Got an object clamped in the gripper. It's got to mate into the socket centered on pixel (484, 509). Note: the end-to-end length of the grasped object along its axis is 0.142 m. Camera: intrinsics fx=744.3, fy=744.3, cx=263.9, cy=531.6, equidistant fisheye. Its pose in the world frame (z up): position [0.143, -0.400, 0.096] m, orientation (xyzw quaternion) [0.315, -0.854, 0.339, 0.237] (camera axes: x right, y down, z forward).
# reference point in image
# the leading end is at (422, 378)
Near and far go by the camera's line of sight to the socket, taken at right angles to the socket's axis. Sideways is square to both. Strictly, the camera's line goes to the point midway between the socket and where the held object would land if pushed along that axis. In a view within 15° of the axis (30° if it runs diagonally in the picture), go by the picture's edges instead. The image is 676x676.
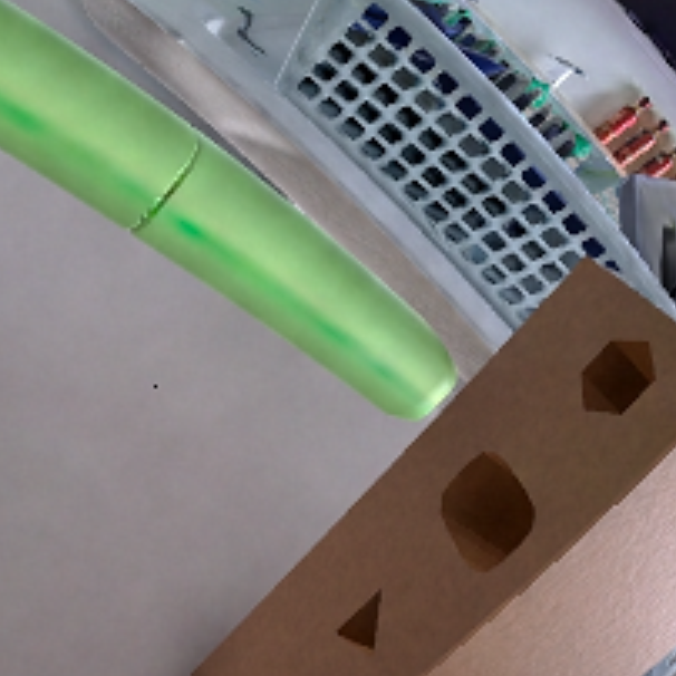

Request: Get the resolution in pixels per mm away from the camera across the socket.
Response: 5.1
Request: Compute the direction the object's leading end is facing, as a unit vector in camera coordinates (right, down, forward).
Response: [0.74, 0.41, 0.54]
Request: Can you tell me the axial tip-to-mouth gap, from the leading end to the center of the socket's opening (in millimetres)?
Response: 20.5
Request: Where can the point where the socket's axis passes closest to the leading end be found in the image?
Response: (376, 437)
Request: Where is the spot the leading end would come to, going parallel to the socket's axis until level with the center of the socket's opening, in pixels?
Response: (526, 458)
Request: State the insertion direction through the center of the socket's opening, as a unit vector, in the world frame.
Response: [-0.91, -0.42, 0.00]
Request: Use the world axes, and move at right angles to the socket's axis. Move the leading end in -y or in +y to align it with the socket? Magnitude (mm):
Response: 3.6 mm +y
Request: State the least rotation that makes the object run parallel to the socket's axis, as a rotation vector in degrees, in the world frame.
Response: [-2, 4, -1]
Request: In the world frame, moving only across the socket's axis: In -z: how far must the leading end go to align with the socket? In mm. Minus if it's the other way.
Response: 7.8
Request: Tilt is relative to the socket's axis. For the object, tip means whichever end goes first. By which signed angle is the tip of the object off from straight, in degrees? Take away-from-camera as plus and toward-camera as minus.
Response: +3°
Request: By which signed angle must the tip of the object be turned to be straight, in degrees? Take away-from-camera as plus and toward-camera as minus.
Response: -3°
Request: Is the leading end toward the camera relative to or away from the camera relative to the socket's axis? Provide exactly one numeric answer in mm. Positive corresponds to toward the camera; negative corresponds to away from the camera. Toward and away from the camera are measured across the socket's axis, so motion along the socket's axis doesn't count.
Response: 0.9
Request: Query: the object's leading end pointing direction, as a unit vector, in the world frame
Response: [-0.90, -0.44, -0.07]
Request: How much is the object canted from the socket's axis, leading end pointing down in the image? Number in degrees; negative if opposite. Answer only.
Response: 3
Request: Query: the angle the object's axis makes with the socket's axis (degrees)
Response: 4
